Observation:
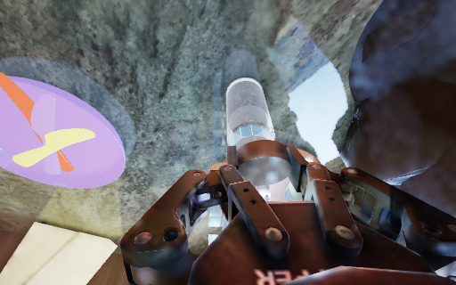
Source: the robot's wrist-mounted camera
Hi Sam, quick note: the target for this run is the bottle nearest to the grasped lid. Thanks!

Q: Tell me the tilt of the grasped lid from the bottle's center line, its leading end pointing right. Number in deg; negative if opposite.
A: 1.2
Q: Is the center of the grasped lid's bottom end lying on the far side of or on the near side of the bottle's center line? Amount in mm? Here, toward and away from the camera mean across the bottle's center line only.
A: Near side, 2.0 mm
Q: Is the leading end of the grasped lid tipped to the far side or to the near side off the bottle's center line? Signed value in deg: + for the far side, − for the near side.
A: -6.6
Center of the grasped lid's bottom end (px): (260, 156)
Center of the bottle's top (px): (252, 150)
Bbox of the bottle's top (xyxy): [230, 134, 274, 164]
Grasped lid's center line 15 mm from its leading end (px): (263, 172)
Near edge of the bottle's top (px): (249, 134)
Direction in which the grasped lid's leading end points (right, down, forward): [-0.02, -0.78, 0.63]
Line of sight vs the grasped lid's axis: 55.6°
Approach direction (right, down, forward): [-0.02, -0.70, 0.71]
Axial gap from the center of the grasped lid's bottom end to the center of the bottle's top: 9.2 mm
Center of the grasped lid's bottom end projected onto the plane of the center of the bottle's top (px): (259, 147)
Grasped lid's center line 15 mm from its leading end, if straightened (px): (263, 171)
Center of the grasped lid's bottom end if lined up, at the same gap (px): (253, 158)
